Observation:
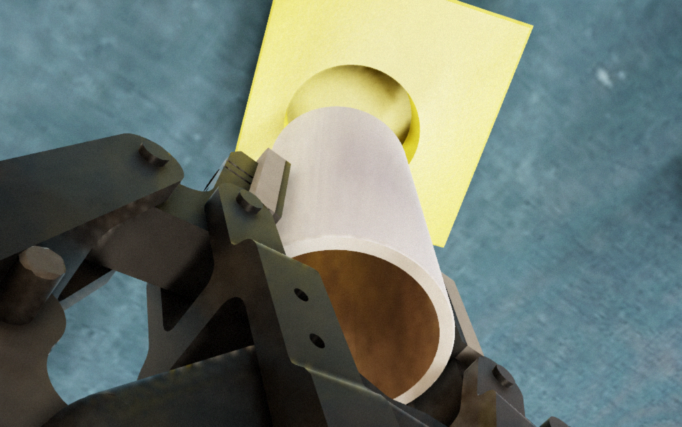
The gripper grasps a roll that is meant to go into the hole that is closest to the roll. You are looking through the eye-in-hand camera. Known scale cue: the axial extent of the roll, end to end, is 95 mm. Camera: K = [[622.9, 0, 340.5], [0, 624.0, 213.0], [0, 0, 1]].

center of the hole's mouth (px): (352, 131)
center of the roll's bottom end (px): (338, 171)
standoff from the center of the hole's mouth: 29.9 mm

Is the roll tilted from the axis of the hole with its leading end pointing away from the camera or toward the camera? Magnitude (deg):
toward, 2°

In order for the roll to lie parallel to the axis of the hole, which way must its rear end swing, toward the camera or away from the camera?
toward

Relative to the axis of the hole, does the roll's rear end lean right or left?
left

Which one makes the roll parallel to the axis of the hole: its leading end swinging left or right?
left
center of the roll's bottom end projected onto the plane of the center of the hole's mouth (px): (336, 146)
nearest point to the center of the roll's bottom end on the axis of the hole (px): (356, 153)

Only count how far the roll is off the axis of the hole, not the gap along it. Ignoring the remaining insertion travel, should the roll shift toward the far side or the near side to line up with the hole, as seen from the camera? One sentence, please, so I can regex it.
It should shift toward the near side.

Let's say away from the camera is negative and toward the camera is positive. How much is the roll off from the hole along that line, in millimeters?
-5.3 mm
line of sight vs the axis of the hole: 15°
